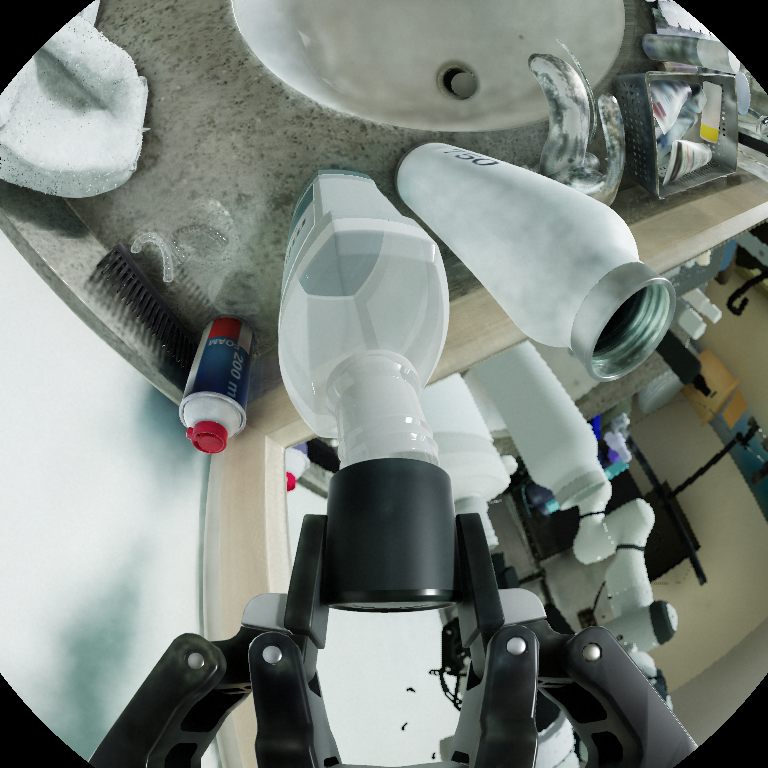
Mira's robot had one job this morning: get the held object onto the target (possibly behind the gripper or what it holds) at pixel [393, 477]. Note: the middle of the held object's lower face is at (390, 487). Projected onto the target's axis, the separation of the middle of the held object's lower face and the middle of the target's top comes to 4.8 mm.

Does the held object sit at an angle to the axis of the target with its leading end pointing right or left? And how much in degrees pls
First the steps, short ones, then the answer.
Leading end at (390, 487)
30 mm back along its center line: (391, 574)
If it were straight, that would be at (410, 571)
The difference has a component of 19.3 px left
At about 3.34 px/mm, that's 19.3 / 3.34 = 5.8 mm
Its back end leans asin(5.8 / 30) = 11° that way, so its leading end points right
Answer: Right, 11°
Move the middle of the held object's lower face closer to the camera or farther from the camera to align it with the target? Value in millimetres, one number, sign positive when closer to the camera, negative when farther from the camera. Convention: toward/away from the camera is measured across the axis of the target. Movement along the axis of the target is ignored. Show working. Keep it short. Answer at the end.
Leading end at (390, 487), target at (393, 477)
Gap along the axis ≈ 4.8 mm
Pushed straight on, it lands at (387, 475)
Its miss has a component of 2.9 px closer to the camera
Scale that way ≈ 1.29 px/mm
Offset = 2.9 / 1.29 = 2.2 mm
Answer: -2.2
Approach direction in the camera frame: [-0.20, -0.70, 0.68]
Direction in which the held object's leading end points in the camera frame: [-0.01, -0.72, 0.69]
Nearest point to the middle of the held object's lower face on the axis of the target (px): (396, 489)
